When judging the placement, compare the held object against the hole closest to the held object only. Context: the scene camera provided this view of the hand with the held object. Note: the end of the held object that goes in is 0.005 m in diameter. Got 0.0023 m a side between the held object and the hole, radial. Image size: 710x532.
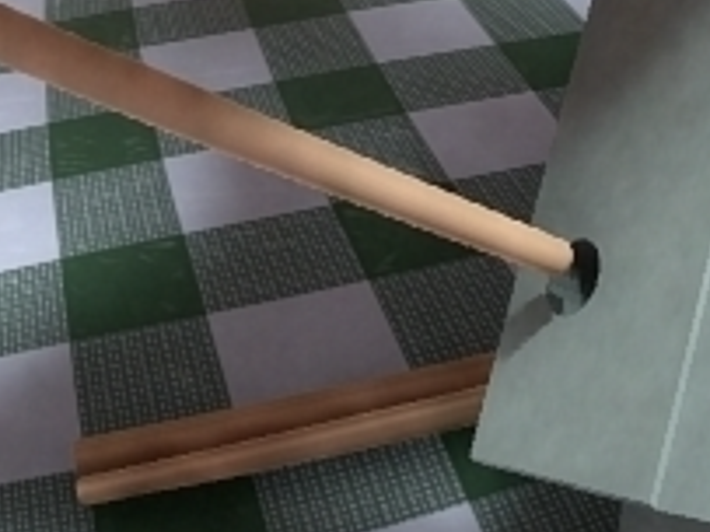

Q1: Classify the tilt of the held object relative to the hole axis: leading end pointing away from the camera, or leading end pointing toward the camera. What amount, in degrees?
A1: toward, 15°
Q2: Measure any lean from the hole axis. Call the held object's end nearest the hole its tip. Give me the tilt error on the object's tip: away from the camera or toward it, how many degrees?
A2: Toward the camera, 15°
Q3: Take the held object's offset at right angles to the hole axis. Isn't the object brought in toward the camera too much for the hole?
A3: Yes
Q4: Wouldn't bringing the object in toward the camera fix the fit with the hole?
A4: No
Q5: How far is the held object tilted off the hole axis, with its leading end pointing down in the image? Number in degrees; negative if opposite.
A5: 0
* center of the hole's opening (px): (573, 277)
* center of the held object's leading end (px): (567, 262)
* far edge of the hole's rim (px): (551, 269)
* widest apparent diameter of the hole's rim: 82 px
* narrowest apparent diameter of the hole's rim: 48 px
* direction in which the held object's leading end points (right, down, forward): [0.85, 0.36, 0.38]
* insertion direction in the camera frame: [0.73, 0.33, 0.60]
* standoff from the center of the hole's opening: 2.5 mm
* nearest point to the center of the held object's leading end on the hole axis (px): (557, 271)
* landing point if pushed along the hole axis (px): (583, 268)
